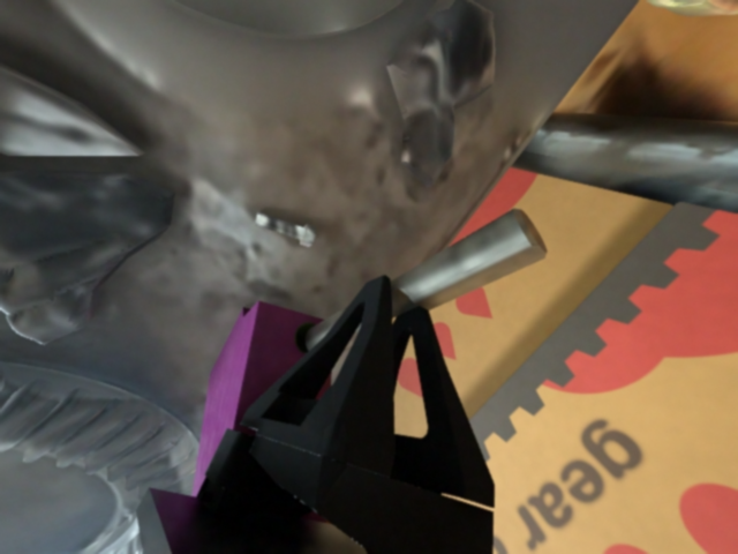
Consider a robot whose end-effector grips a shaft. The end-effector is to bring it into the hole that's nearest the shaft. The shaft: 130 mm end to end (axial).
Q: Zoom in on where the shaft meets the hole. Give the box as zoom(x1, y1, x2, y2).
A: zoom(280, 280, 400, 400)
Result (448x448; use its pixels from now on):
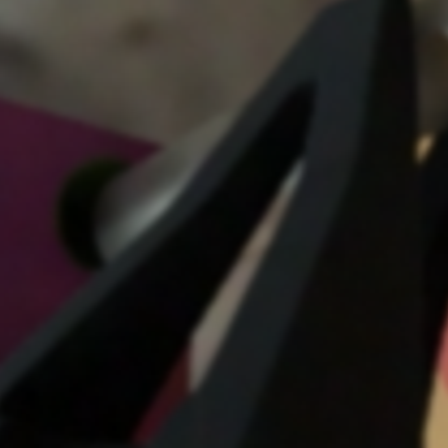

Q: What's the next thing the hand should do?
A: Swing the shaft's back end 3° toward the top of the picture and 2° nearer to the camera, pivoting on its leading end. Move the shaft 0.0038 m toward the top of the picture and 0.0021 m nearer to the camera. Then guide it straight in.
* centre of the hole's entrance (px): (116, 220)
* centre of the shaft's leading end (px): (141, 232)
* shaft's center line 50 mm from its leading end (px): (348, 125)
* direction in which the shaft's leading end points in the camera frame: [-0.67, 0.43, 0.60]
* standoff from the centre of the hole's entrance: 0.0015 m
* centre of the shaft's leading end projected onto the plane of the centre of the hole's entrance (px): (137, 234)
